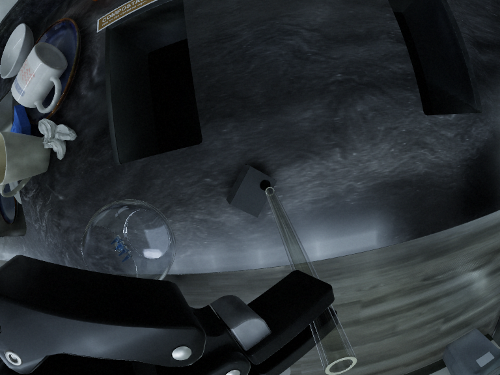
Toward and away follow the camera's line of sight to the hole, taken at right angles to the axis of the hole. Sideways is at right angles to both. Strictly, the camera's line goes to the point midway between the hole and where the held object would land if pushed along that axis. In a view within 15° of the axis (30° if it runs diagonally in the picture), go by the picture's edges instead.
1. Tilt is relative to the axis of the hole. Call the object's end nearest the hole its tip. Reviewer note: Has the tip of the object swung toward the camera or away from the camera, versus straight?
The tip has swung 8.9° away from the camera.
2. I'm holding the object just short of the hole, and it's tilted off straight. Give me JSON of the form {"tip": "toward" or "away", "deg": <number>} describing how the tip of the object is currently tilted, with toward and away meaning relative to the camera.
{"tip": "away", "deg": 8.9}
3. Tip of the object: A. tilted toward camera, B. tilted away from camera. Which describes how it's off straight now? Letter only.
B
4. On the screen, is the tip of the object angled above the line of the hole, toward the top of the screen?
Yes
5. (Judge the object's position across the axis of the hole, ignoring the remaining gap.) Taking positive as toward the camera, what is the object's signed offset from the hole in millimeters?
-7.1 mm
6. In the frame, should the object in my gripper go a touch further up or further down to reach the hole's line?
up
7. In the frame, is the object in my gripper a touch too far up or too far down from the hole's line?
down
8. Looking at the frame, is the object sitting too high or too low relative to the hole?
Too low
